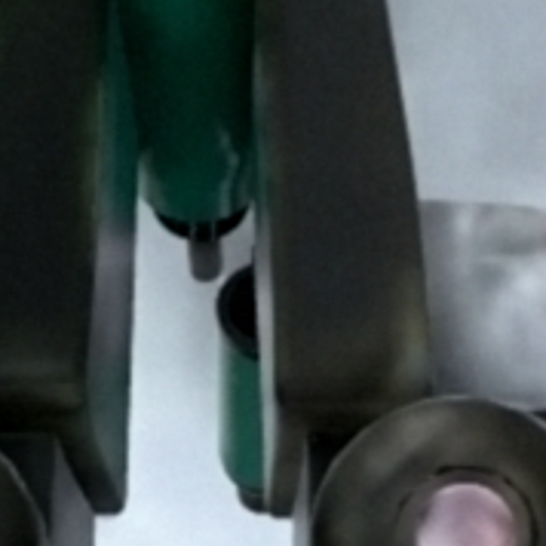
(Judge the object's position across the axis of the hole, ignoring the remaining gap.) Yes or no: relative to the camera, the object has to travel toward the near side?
No
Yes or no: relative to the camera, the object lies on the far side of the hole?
No
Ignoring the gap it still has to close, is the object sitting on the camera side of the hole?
Yes
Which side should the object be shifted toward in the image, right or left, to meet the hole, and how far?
Right, 6 mm
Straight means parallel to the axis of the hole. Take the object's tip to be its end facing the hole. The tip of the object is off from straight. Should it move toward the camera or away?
toward
